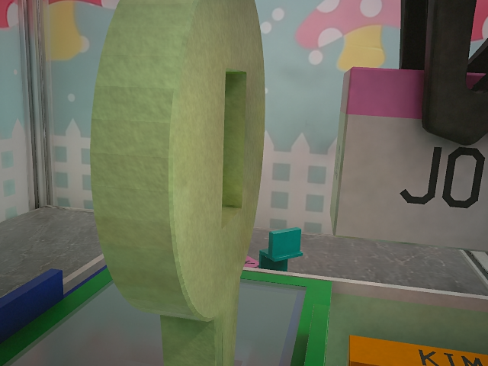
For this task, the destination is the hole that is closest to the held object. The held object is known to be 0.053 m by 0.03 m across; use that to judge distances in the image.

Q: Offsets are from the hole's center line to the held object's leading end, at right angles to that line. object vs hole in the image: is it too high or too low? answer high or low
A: high

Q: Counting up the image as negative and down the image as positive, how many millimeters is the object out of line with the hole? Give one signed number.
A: -1.2 mm

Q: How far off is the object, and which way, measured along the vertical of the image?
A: 1.2 mm toward the top

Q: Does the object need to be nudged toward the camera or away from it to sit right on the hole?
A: Away from it

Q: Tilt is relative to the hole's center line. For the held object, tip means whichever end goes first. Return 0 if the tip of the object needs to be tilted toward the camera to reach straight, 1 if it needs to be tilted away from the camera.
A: 1

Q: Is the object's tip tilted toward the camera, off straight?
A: Yes.

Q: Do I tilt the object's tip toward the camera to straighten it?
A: No.
